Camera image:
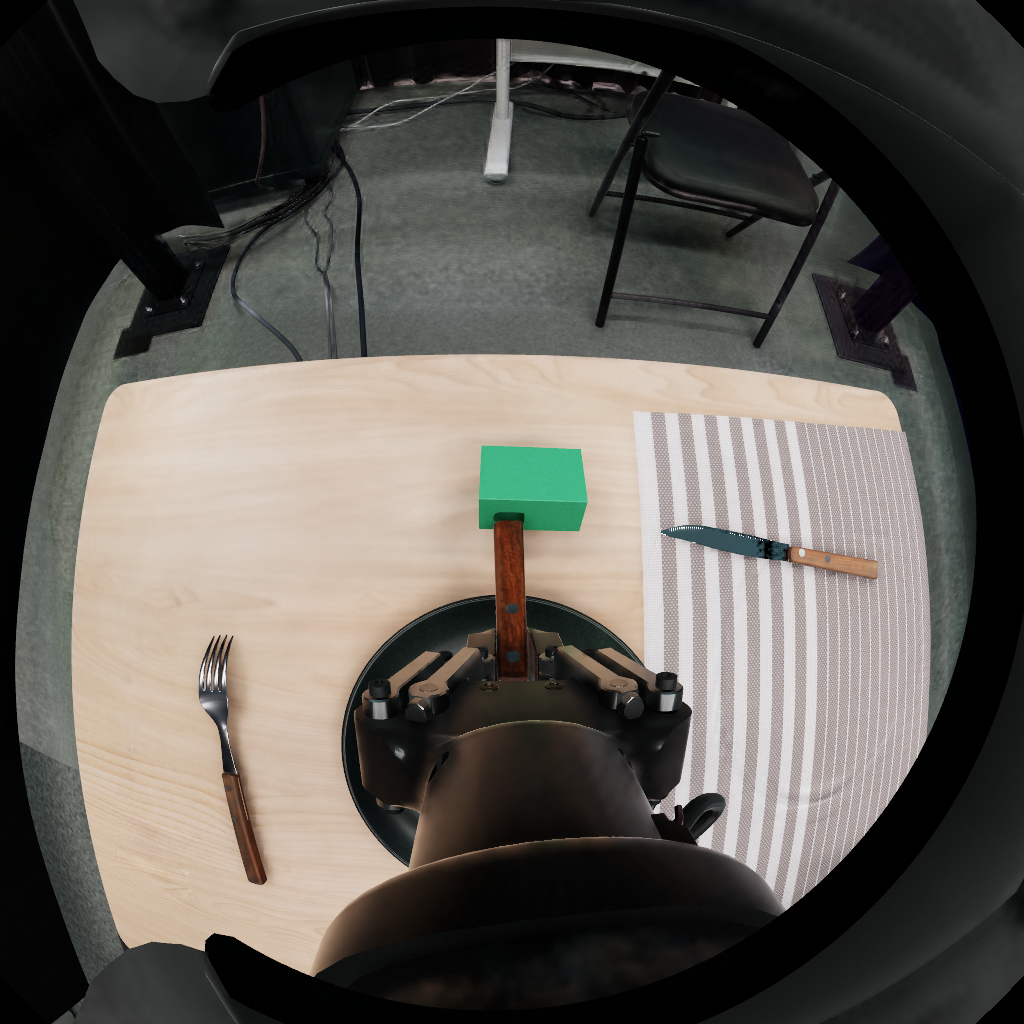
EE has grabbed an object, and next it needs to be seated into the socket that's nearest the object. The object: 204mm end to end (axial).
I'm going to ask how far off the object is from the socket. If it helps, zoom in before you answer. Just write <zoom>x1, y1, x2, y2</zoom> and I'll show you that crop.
<zoom>410, 490, 580, 660</zoom>
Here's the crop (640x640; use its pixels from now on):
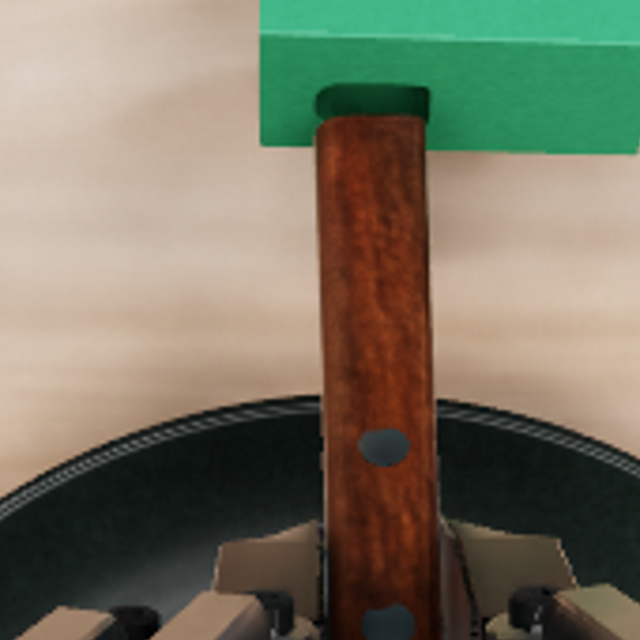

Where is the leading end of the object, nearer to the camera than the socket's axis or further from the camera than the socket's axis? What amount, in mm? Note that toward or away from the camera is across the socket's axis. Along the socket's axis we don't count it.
3.4 mm further

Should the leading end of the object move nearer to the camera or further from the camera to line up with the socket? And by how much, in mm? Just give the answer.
3.4 mm nearer

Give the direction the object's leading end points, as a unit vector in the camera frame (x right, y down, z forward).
[-0.03, -0.70, 0.72]

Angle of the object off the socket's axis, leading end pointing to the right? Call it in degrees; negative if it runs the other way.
-1

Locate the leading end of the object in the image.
[369, 134]

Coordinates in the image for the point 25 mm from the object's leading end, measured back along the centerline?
[373, 258]

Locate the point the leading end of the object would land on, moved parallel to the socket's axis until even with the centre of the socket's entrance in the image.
[369, 119]

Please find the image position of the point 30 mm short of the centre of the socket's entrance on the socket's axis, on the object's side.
[372, 275]

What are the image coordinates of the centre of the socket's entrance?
[372, 106]

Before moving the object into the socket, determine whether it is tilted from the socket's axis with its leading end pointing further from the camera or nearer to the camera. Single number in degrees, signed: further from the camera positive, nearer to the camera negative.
9

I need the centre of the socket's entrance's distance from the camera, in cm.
27.4 cm

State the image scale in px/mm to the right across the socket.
6.6

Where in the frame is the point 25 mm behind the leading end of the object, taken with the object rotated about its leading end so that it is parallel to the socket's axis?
[369, 274]
